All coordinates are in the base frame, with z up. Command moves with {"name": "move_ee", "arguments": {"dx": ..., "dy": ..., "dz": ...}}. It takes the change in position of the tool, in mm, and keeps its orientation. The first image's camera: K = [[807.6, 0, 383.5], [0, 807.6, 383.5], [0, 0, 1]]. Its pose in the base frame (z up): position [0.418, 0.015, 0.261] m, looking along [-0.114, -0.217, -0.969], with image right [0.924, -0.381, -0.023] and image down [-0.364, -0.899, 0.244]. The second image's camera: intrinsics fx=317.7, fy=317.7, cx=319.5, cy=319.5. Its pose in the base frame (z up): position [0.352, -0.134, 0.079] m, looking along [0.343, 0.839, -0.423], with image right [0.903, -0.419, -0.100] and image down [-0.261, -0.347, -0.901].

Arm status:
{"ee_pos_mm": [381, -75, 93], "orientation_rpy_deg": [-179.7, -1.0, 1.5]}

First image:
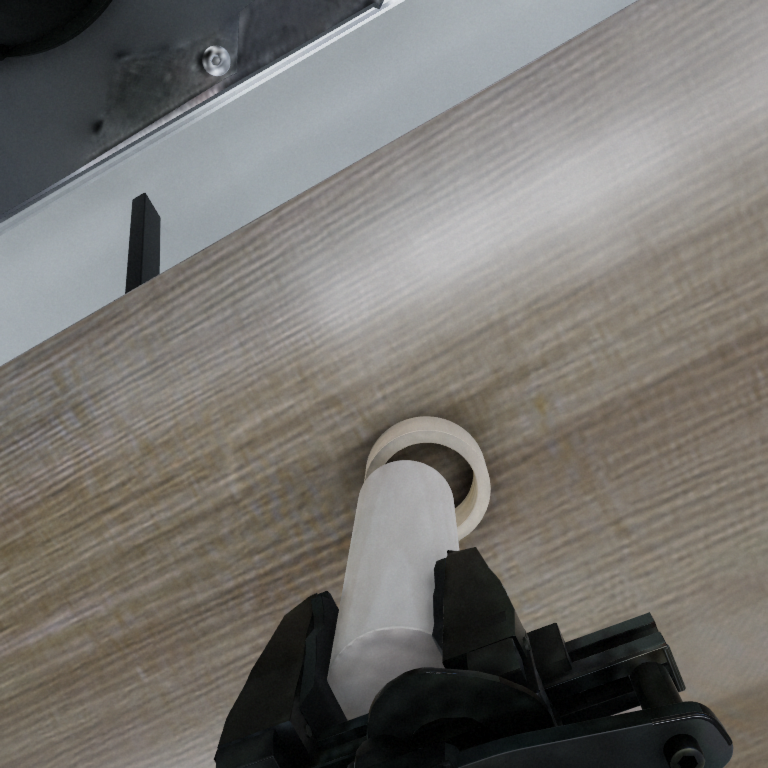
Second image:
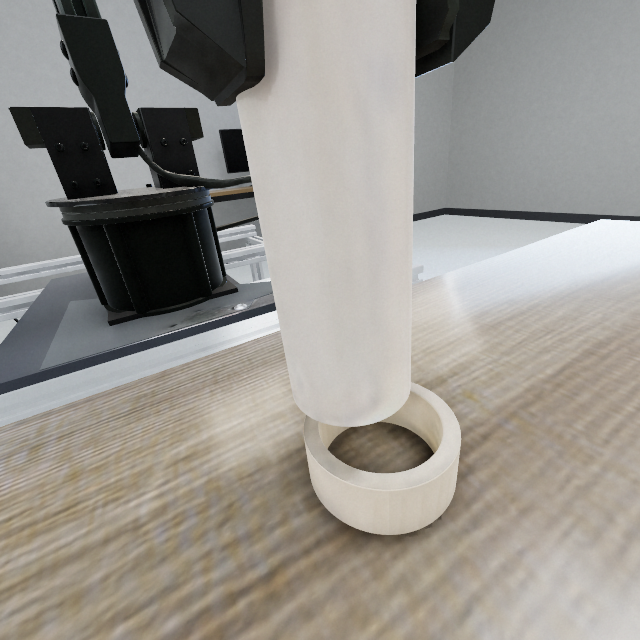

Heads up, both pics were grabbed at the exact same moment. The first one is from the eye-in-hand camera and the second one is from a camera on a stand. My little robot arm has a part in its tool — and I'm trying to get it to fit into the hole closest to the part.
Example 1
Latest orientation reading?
[-179.7, -1.0, 1.5]
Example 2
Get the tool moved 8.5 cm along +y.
{"name": "move_ee", "arguments": {"dx": 0, "dy": 85, "dz": 0}}
